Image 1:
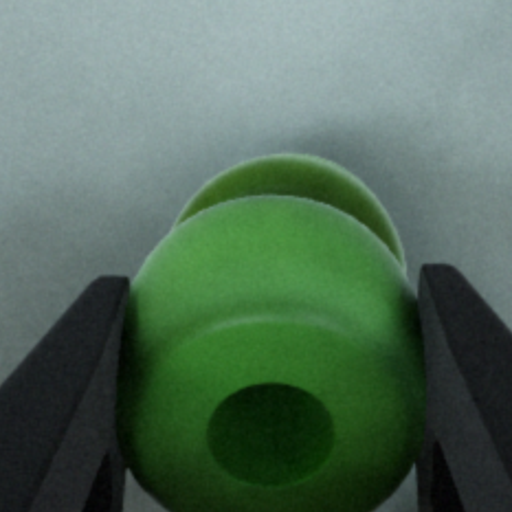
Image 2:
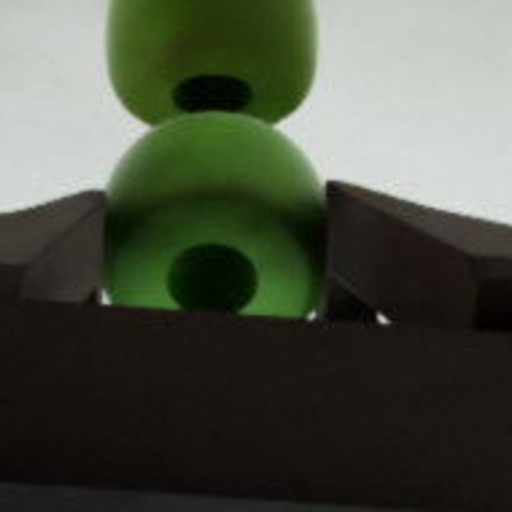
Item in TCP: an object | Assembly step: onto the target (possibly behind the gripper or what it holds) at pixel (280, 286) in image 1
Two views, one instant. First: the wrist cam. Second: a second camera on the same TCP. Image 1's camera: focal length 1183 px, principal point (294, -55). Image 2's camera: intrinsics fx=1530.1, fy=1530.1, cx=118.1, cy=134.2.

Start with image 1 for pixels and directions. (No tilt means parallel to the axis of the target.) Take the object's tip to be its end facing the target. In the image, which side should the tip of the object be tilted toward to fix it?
Right

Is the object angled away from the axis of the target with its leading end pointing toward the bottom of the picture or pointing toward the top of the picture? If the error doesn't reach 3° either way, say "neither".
up

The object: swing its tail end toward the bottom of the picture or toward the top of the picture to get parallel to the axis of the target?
up

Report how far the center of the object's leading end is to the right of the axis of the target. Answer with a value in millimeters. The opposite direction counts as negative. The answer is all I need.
0
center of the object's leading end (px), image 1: (271, 302)
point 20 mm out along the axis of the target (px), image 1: (270, 307)
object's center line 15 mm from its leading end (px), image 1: (271, 408)
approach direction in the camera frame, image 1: [0.04, 0.19, 0.98]
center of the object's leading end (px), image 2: (215, 193)
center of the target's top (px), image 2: (212, 96)
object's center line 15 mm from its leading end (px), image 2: (212, 263)
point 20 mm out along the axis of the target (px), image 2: (213, 234)
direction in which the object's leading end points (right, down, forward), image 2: [0.07, -0.52, 0.85]
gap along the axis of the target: 14 mm
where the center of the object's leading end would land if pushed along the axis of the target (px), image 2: (213, 95)
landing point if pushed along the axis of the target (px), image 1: (278, 288)

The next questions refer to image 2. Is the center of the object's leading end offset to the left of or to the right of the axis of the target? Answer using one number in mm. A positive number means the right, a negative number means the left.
0

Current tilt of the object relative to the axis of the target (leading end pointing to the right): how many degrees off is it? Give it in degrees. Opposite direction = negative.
+1
